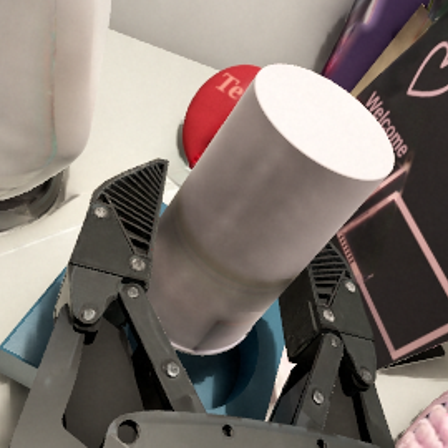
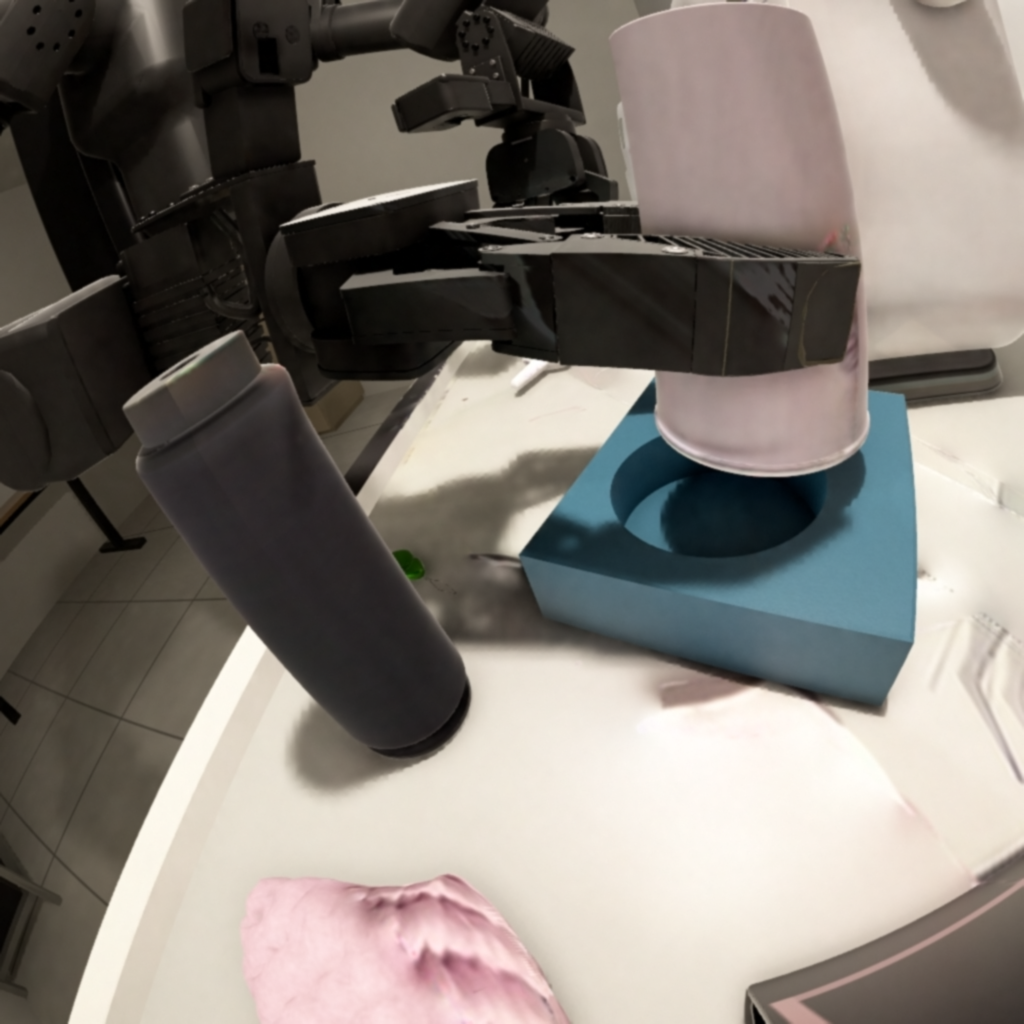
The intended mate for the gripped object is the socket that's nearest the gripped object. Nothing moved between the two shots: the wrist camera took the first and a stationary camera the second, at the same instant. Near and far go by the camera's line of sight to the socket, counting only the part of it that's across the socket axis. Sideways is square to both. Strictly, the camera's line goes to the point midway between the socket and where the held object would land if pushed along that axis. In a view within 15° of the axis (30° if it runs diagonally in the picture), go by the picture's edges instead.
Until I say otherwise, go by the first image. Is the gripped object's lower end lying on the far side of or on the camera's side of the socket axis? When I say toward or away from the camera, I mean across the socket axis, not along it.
far side

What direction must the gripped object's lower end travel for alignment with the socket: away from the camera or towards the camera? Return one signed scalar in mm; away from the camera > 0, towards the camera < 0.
-9

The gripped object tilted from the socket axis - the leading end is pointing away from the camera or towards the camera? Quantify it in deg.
towards, 1.5 degrees
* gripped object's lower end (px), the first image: [195, 286]
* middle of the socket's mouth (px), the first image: [197, 333]
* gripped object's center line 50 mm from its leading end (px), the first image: [235, 233]
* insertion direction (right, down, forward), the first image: [-0.44, 0.58, 0.69]
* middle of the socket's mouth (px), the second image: [718, 478]
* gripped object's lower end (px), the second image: [762, 412]
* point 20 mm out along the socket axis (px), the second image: [714, 428]
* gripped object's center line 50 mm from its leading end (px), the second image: [755, 264]
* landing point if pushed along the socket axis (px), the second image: [763, 458]
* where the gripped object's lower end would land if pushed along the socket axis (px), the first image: [183, 300]
